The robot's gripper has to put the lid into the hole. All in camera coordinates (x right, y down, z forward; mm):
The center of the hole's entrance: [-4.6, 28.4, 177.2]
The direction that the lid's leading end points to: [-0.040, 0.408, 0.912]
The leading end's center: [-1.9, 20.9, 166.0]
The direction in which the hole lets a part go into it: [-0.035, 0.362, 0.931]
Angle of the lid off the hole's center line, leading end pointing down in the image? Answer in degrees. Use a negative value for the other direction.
3
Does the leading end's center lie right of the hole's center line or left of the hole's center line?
Right
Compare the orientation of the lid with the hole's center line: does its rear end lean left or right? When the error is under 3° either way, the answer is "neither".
neither
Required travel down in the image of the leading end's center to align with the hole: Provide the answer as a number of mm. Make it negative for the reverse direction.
2.9
